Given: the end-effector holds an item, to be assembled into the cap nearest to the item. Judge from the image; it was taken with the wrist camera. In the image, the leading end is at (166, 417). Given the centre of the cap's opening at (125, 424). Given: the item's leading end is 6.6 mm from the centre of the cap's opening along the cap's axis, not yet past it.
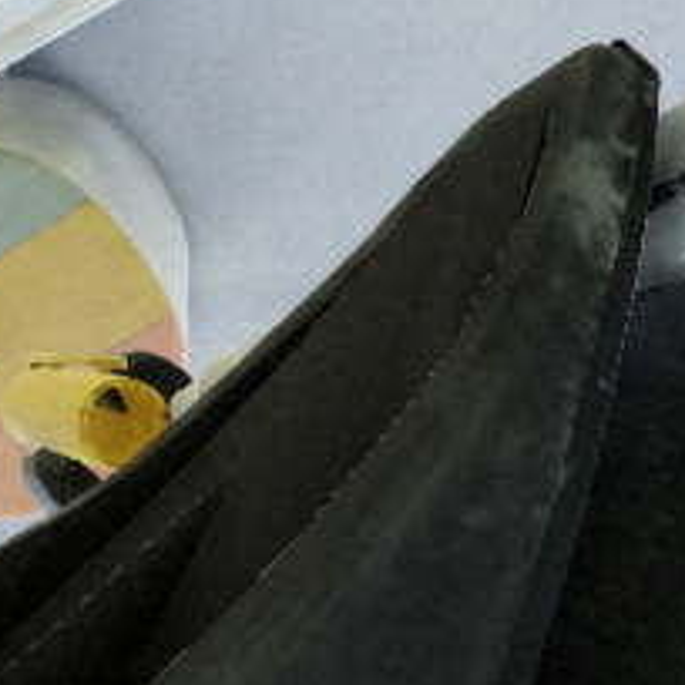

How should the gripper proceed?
Swing the item's rear end 15 degrees down in the image and 7 degrees towards the camera, pivoting on its leading end. Move the item 0.002 m down in the image and 0.002 m towards the camera. Then guide it straight in.
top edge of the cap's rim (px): (132, 384)
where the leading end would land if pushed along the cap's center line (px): (146, 414)
